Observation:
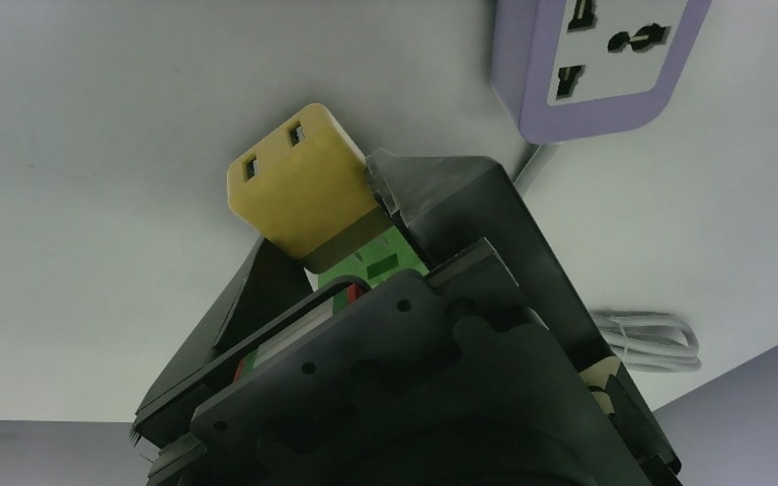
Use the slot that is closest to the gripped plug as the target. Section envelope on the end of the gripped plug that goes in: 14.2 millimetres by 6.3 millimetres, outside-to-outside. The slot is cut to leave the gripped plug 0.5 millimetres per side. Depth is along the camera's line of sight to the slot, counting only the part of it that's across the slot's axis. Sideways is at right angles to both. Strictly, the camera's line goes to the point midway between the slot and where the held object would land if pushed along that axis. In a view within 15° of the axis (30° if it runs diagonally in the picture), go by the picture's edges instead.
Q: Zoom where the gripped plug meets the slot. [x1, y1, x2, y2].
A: [290, 180, 420, 310]
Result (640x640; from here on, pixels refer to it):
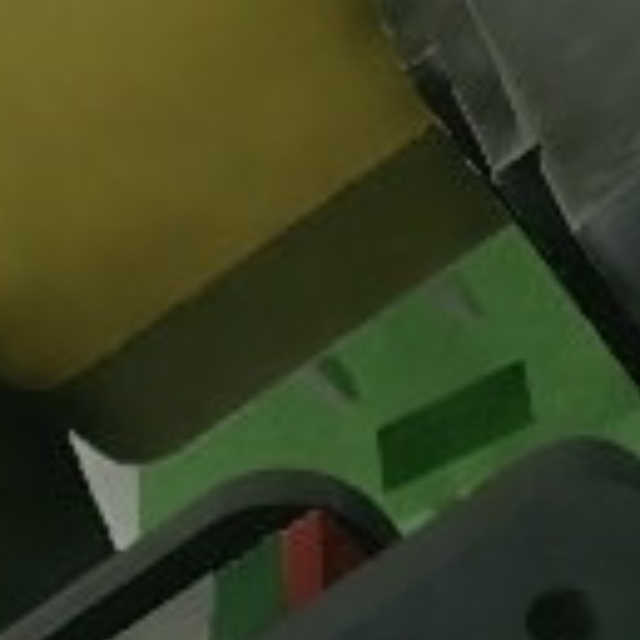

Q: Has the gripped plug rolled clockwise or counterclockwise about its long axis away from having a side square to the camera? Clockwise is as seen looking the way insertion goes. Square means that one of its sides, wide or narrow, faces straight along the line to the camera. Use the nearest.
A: Clockwise
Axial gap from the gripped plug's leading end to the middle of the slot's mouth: 8.8 mm

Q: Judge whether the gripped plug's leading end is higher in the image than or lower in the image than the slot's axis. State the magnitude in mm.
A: 1.9 mm higher

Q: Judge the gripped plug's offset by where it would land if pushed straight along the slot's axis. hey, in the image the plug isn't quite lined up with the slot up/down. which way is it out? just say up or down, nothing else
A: up
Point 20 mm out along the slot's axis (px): (325, 300)
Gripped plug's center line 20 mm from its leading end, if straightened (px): (276, 218)
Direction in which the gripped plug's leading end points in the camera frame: [0.49, 0.53, 0.69]
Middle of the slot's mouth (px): (453, 426)
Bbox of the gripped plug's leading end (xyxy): [336, 287, 490, 421]

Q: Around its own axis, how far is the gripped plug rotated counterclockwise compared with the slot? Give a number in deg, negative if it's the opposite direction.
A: 11

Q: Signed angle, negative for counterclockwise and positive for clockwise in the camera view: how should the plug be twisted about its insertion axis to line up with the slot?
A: 11°
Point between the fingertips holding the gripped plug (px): (268, 191)
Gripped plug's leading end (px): (412, 354)
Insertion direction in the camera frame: [0.50, 0.54, 0.68]
